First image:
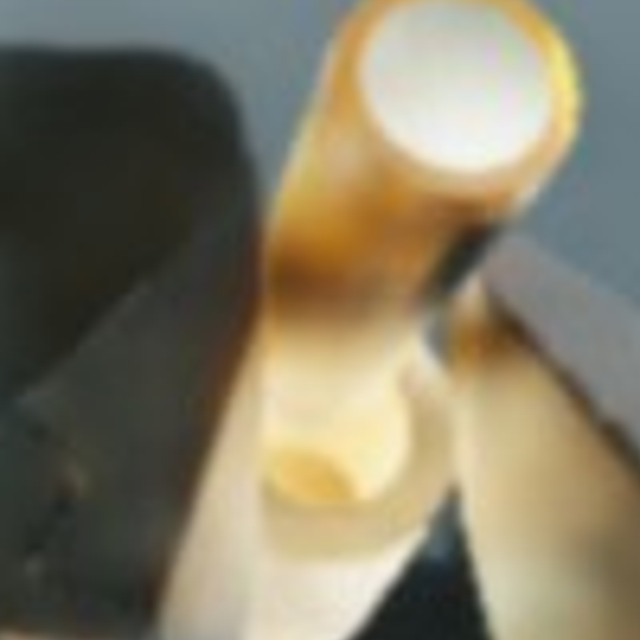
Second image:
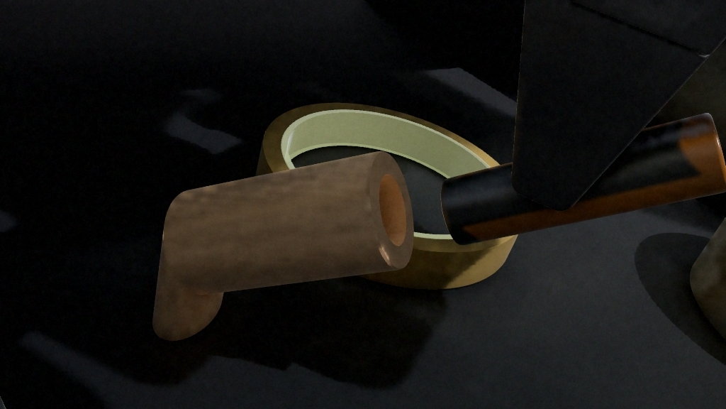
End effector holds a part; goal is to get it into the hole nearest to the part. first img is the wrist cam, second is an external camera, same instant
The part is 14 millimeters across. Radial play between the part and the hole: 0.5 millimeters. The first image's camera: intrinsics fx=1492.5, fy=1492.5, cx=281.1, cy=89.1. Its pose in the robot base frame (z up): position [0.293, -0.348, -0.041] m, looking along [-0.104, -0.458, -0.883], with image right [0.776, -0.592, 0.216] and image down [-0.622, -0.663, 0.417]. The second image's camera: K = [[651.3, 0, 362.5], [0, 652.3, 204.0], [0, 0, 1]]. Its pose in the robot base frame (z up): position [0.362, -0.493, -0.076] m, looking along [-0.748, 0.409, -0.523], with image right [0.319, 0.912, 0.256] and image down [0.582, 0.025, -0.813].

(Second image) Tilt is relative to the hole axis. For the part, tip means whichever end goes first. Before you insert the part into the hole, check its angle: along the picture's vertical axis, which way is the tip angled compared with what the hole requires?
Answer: Down

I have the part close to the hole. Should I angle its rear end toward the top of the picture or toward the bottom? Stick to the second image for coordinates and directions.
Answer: Bottom

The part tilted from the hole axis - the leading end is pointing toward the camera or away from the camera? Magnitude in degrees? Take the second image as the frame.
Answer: 4 degrees away

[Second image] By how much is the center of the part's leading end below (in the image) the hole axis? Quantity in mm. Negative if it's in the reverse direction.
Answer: 2.5

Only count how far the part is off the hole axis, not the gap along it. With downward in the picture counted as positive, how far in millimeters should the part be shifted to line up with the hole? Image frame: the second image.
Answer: -2.5 mm

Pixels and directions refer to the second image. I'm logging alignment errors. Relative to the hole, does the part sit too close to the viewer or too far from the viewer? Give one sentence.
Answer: It sits too far from the viewer.
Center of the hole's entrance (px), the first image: (327, 423)
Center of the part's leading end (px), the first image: (310, 345)
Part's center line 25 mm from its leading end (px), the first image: (367, 241)
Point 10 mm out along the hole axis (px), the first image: (342, 385)
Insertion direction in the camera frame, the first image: [-0.10, 0.51, 0.85]
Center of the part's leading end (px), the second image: (447, 213)
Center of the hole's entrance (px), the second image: (393, 209)
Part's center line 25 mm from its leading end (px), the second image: (570, 185)
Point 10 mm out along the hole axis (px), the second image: (439, 202)
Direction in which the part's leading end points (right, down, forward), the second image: [-0.87, 0.22, 0.43]
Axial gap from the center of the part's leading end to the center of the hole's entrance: 10.4 mm
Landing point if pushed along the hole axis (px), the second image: (400, 220)
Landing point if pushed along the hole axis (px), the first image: (297, 387)

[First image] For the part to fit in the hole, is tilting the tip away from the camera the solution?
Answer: No

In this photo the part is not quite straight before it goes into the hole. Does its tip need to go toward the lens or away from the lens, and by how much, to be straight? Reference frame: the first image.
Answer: Toward the lens, 3°
